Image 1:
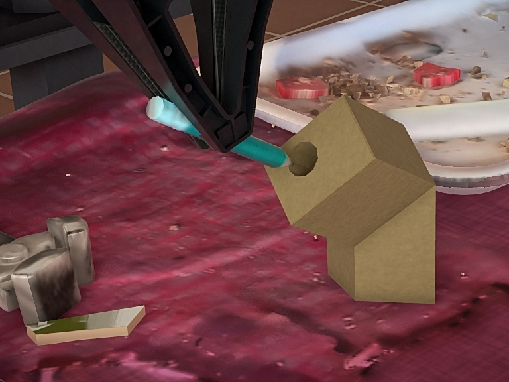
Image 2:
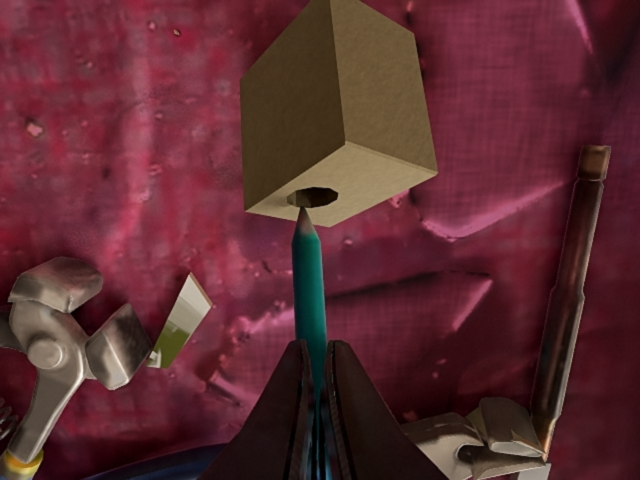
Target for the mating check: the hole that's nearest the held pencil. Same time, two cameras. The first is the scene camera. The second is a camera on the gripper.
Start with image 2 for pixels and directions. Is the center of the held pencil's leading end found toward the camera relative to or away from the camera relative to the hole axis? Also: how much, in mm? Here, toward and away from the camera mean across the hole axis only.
Away, 2.9 mm
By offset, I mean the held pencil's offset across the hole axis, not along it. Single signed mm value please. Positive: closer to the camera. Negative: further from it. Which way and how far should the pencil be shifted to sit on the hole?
2.9
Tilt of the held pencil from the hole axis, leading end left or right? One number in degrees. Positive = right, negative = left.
1
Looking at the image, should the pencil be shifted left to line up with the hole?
No
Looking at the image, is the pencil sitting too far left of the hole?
Yes
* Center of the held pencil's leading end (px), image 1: [293, 164]
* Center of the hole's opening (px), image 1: [302, 159]
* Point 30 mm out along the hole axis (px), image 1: [246, 135]
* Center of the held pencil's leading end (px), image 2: [302, 206]
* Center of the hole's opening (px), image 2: [312, 198]
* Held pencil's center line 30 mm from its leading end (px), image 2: [309, 334]
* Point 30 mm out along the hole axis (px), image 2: [323, 328]
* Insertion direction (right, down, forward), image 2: [-0.08, -0.95, 0.30]
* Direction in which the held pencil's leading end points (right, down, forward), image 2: [-0.06, -0.95, 0.31]
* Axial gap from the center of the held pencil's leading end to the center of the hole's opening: 0.8 mm
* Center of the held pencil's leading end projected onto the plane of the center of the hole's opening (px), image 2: [302, 203]
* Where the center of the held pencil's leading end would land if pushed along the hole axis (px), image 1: [294, 165]
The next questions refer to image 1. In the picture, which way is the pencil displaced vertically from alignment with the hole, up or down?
Down
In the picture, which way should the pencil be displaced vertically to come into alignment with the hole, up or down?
Up
